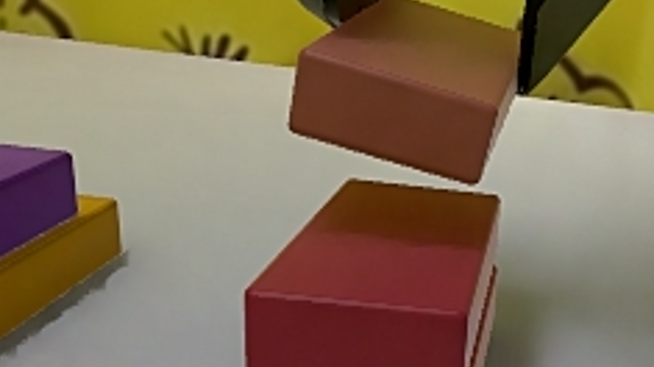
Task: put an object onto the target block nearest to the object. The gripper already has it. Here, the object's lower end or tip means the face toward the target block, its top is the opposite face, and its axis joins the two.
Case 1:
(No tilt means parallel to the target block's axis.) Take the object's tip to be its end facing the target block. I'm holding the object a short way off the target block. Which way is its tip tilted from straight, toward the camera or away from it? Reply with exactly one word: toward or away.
away

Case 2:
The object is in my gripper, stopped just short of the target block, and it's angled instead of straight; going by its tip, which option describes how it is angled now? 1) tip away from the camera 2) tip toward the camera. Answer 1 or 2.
1

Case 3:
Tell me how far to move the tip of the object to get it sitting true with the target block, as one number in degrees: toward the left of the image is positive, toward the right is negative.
-9°

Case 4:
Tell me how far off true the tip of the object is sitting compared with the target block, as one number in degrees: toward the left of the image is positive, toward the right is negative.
9°

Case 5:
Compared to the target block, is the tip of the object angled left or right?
Left.

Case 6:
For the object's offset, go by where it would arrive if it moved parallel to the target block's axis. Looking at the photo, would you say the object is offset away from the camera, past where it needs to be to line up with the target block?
Yes

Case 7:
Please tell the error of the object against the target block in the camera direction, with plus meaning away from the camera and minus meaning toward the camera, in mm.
+24.1 mm

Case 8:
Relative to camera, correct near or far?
Near

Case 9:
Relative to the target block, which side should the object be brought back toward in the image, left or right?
Left

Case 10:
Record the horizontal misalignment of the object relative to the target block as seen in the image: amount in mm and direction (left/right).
3.0 mm right

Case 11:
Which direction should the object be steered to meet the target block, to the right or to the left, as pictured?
It should be steered to the left.
